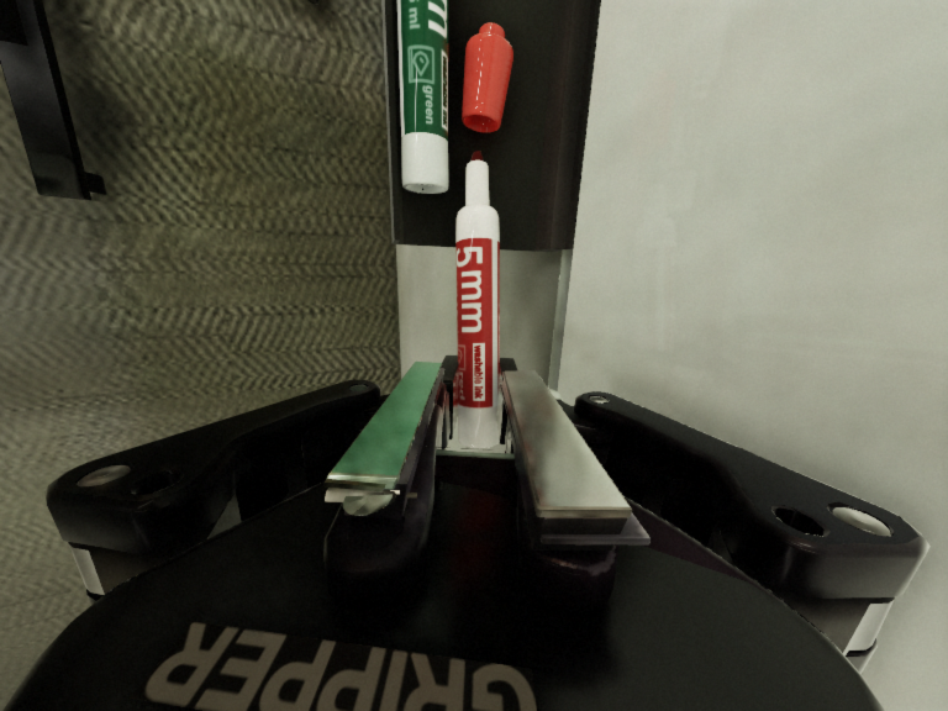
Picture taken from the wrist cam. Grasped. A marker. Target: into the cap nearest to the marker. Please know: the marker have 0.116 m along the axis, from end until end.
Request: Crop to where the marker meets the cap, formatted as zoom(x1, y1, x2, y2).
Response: zoom(360, 80, 530, 250)
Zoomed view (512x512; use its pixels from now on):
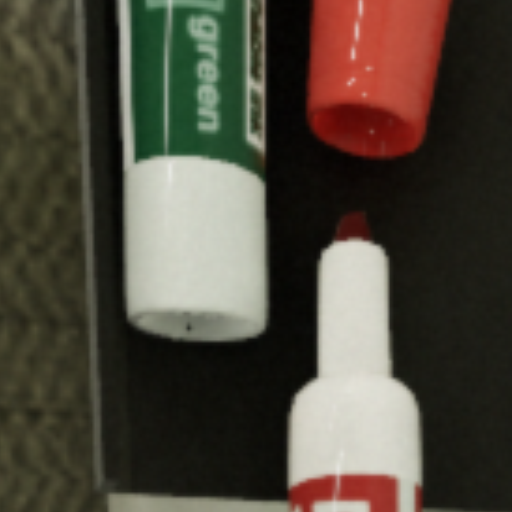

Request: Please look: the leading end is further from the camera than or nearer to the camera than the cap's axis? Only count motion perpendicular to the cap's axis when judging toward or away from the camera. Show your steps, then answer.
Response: Leading end at (352, 215), cap at (365, 131)
Gap along the axis ≈ 11.6 mm
Pushed straight in, it lands at (365, 112)
Its miss has a component of 18.3 px nearer to the camera
Scale that way ≈ 3.76 px/mm
Offset = 18.3 / 3.76 = 4.9 mm
So: Nearer

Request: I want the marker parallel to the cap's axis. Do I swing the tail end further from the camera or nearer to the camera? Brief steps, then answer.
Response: If it were straight, the marker would be seen about 71° from end-on
It's seen about 62° from end-on
Its tail end leans 71 - 62 = 9° nearer to the camera, so its leading end points further from the camera
So: Further

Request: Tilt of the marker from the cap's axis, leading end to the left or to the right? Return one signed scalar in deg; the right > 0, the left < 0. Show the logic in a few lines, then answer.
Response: Leading end at (352, 215)
30 mm back along its center line: (355, 453)
If it were straight, that would be at (322, 459)
The difference has a component of 30.7 px to the right
At about 7.44 px/mm, that's 30.7 / 7.44 = 4.1 mm
Its tail end leans asin(4.1 / 30) = 8° that way, so its leading end points to the left
So: -8

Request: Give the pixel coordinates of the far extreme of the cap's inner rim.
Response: (362, 154)

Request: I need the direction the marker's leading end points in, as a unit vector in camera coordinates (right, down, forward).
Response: [-0.01, -1.00, -0.09]

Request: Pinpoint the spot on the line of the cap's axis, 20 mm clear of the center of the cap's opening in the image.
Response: (344, 298)

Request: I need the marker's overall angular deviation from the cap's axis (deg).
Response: 13°
